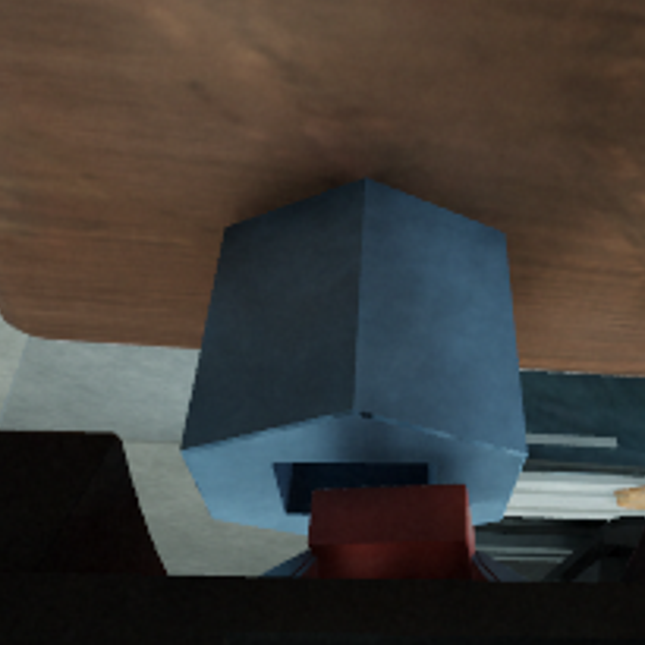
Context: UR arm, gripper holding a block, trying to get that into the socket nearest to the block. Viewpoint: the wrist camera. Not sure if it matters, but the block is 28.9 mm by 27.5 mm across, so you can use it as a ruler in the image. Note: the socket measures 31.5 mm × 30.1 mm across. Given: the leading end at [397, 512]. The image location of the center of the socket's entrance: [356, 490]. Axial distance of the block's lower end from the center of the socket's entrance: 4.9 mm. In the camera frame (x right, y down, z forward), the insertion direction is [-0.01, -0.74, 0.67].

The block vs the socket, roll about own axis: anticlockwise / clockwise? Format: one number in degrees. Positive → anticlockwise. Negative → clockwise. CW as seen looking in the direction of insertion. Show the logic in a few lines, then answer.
Across its leading end, its midline runs from [326, 515] to [470, 510]
Matched to the socket, that would run from [324, 511] to [470, 514]
So it's rolled about 9° anticlockwise
Final answer: 9

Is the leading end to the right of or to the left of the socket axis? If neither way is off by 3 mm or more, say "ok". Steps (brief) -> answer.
Leading end at [397, 512], socket at [356, 490]
Gap along the axis ≈ 4.9 mm
Pushed straight in, it lands at [398, 487]
Its miss has a component of 41.4 px to the right
Scale that way ≈ 4.93 px/mm
Offset = 41.4 / 4.93 = 8.4 mm
Final answer: Right

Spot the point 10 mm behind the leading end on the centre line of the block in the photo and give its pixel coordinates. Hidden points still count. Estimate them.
[396, 567]

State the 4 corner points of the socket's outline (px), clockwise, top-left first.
[271, 462], [438, 463], [430, 515], [285, 514]

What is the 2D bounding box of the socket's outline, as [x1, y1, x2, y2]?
[271, 462, 438, 515]

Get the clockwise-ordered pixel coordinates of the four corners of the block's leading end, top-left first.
[311, 487], [466, 481], [475, 535], [338, 539]

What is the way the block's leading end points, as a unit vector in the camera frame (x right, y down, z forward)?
[0.01, -0.71, 0.71]

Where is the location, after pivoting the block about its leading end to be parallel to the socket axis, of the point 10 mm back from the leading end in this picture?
[397, 568]
